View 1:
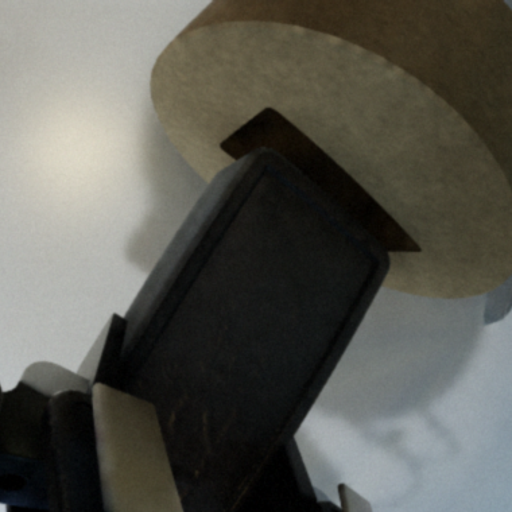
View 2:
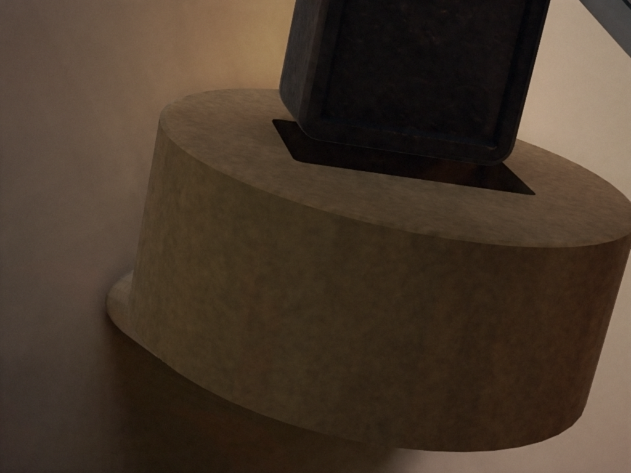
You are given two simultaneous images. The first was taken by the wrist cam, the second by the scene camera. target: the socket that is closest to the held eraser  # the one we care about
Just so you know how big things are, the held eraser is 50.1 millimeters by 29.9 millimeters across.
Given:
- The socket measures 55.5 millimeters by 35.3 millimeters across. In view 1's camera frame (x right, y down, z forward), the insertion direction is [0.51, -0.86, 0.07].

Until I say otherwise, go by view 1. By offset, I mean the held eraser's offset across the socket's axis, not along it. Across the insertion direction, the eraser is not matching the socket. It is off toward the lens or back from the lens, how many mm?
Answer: Back from the lens, 5.5 mm.
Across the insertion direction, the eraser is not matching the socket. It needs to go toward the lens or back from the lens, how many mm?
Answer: Toward the lens, 5.5 mm.
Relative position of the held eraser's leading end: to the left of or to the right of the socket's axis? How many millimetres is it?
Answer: left, 0.4 mm
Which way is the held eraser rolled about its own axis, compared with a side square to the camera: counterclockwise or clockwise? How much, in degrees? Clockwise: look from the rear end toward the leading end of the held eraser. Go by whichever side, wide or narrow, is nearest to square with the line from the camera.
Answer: clockwise, 22.7°
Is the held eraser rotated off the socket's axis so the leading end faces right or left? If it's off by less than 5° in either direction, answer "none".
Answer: none
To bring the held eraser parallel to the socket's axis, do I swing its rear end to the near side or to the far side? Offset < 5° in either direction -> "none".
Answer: none
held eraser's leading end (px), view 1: [308, 206]
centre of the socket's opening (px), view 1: [318, 193]
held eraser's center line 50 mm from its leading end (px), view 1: [215, 359]
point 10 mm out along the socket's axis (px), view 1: [301, 222]
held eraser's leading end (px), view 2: [389, 137]
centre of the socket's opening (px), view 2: [399, 155]
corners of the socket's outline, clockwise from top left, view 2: [269, 117], [490, 150], [538, 196], [294, 161]
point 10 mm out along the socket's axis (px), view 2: [409, 113]
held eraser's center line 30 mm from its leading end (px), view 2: [417, 9]
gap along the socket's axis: 2.5 mm
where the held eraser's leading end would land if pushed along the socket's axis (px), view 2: [386, 148]
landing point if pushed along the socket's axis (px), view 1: [313, 199]
